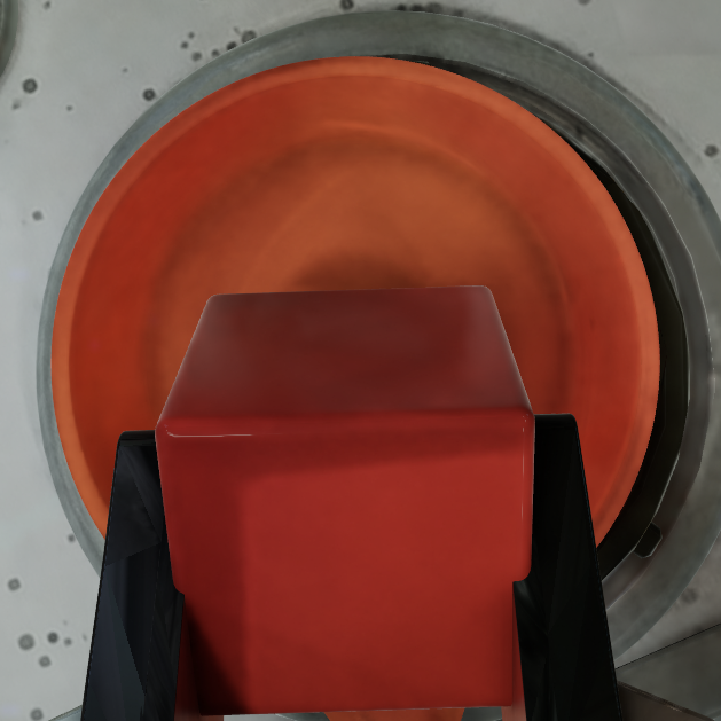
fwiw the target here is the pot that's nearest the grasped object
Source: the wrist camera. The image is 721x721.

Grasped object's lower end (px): [354, 410]
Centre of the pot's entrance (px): [353, 361]
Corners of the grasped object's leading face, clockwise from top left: [206, 290], [491, 281], [489, 519], [230, 528]
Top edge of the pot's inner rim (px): [353, 76]
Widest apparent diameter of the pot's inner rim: 576 px
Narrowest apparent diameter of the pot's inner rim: 563 px
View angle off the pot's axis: 3°
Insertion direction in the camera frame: [0.01, 0.03, 1.00]
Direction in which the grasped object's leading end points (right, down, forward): [-0.01, -0.35, 0.94]
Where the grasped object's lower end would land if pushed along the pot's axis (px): [359, 385]
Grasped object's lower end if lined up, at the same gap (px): [345, 378]
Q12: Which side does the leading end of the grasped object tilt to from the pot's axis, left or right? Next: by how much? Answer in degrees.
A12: Left, 1°
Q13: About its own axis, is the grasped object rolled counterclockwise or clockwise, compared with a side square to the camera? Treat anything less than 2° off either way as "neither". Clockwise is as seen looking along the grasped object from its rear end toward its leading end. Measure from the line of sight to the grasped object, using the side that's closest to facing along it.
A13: Counterclockwise
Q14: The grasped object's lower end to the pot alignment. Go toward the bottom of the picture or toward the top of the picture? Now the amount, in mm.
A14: Up, 3.5 mm
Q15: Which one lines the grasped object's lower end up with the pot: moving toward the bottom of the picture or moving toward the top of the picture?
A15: Up
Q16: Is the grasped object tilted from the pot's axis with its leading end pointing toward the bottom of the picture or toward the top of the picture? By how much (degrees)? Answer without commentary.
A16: Up, 22°
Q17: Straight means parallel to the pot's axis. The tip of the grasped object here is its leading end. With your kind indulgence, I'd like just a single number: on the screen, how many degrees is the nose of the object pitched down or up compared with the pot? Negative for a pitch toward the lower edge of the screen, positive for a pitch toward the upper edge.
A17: +22°
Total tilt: 22°
